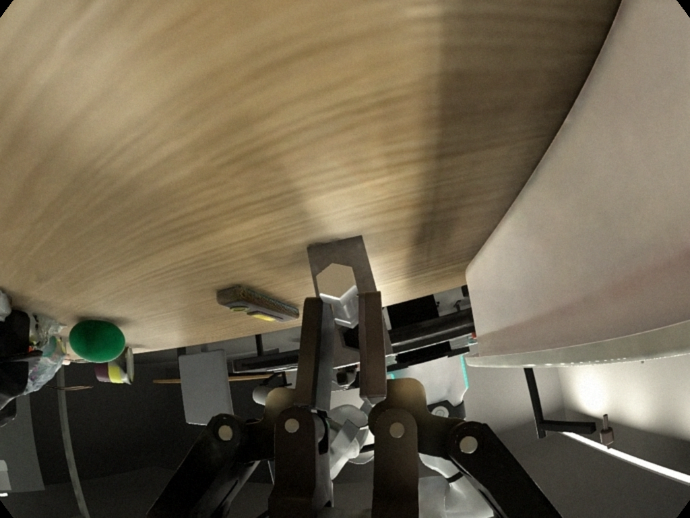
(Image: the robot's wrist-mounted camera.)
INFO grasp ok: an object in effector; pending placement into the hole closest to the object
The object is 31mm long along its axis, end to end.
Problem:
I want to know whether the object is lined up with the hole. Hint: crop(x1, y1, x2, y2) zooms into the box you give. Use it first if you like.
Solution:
crop(280, 260, 390, 370)
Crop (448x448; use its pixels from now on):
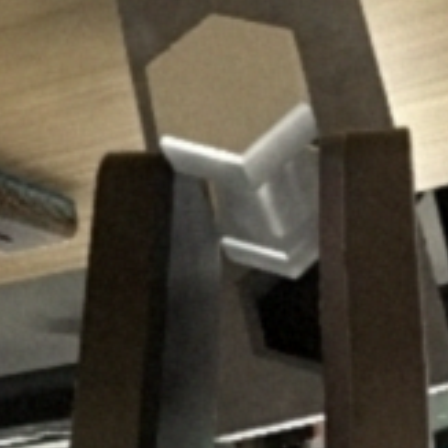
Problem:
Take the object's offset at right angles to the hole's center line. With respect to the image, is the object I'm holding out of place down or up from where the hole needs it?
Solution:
up
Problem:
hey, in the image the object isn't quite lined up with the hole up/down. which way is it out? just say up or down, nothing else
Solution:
up
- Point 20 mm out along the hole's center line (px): (308, 283)
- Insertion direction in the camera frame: [0.04, 0.36, 0.93]
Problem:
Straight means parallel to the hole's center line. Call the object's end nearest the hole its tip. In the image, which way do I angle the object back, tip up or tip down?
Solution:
Tip up
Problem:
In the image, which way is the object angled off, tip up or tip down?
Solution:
Tip down
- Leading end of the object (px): (282, 217)
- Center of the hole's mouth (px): (309, 303)
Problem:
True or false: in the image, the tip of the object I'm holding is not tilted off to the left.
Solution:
True
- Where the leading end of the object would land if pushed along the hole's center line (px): (290, 265)
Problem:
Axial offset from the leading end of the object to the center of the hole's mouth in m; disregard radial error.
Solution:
Unclear when looking along the axis: probably 0.022 to 0.038 m. A side view would help.
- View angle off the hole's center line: 6°
